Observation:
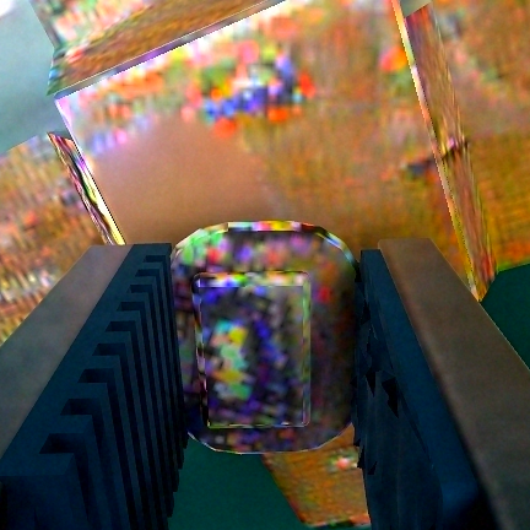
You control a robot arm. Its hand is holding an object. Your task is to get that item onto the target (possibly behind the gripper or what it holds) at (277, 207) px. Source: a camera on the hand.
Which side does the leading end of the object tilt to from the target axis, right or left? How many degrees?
Left, 2.7°
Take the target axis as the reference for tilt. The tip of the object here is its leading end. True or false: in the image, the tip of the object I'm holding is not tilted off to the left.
False
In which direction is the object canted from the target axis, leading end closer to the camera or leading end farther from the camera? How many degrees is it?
Farther, 2.2°
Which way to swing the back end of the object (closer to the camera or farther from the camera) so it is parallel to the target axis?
Farther
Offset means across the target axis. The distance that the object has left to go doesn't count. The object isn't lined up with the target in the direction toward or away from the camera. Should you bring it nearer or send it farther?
Nearer
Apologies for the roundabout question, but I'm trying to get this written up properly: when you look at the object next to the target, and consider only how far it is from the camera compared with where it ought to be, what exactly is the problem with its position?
It's too far from the camera
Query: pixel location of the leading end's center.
(263, 344)
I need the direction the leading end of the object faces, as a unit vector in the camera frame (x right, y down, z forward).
[-0.01, -0.44, 0.90]
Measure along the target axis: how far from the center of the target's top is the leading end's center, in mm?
22 mm
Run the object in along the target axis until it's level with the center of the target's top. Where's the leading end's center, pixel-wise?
(275, 275)
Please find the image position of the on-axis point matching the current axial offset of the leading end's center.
(266, 262)
